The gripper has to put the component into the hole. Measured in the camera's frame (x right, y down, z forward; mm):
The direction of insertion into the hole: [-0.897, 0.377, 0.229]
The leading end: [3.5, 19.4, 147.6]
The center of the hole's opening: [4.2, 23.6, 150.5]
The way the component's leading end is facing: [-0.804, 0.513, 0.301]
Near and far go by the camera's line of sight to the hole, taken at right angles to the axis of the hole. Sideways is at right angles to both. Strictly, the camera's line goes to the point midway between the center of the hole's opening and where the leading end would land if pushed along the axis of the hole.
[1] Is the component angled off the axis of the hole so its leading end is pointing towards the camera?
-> no
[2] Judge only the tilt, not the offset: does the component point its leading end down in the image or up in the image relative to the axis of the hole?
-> down
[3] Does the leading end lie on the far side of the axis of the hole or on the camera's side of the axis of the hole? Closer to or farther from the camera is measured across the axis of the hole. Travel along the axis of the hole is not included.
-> camera's side
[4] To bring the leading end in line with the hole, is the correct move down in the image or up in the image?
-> down
